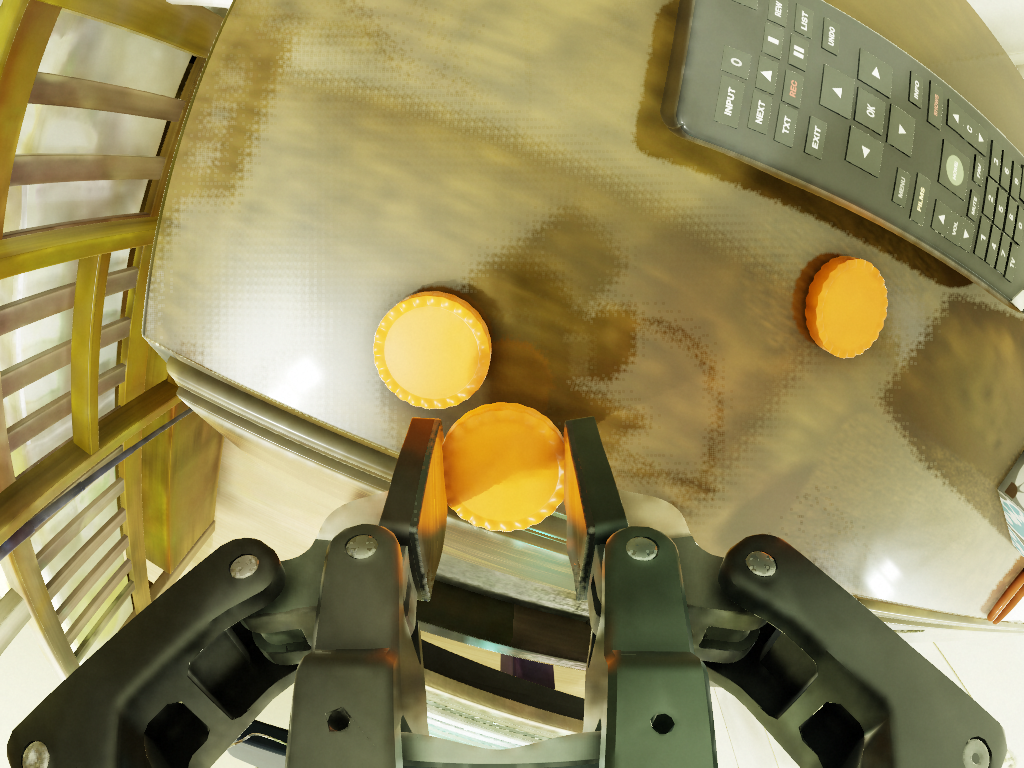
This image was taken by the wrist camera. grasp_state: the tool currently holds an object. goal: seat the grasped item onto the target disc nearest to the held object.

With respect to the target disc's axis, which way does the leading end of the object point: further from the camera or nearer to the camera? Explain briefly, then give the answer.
If it were straight, the object would be seen about 32° from end-on
It's seen about 24° from end-on
Its tail end leans 32 - 24 = 8° nearer to the camera, so its leading end points further from the camera
Answer: further
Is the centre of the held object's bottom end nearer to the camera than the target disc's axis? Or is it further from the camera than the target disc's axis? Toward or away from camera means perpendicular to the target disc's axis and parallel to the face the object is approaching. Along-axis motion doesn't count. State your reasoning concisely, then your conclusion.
Leading end at (504, 463), target disc at (430, 355)
Gap along the axis ≈ 16.7 mm
Pushed straight on, it lands at (505, 432)
Its miss has a component of 57.3 px further from the camera
Scale that way ≈ 3.39 px/mm
Offset = 57.3 / 3.39 = 16.9 mm
Answer: further
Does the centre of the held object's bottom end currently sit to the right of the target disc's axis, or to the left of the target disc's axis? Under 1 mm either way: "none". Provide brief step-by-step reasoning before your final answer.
Leading end at (504, 463), target disc at (430, 355)
Gap along the axis ≈ 16.7 mm
Pushed straight on, it lands at (505, 432)
Its miss has a component of 91.8 px to the right
Scale that way ≈ 3.69 px/mm
Offset = 91.8 / 3.69 = 24.9 mm
Answer: right
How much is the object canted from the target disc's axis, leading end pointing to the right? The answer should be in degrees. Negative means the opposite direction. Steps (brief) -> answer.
Leading end at (504, 463)
10 mm back along its center line: (503, 481)
If it were straight, that would be at (503, 486)
The difference has a component of 1.2 px to the left
At about 4.36 px/mm, that's 1.2 / 4.36 = 0.3 mm
Its tail end leans asin(0.3 / 10) = 2° that way, so its leading end points to the right
Answer: 2
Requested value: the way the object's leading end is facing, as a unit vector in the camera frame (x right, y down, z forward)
[0.00, -0.24, 0.97]
